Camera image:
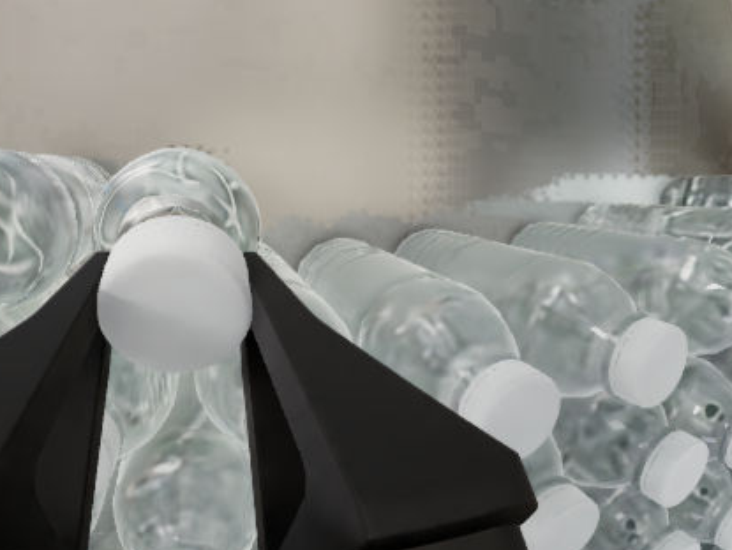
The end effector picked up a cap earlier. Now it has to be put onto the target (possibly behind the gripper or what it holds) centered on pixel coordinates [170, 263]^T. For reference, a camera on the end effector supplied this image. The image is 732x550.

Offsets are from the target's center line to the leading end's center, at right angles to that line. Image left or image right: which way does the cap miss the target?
Image right
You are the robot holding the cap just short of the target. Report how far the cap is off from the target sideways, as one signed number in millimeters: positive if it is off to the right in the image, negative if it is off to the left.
+1.8 mm
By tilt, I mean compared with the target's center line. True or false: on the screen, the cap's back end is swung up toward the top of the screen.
False
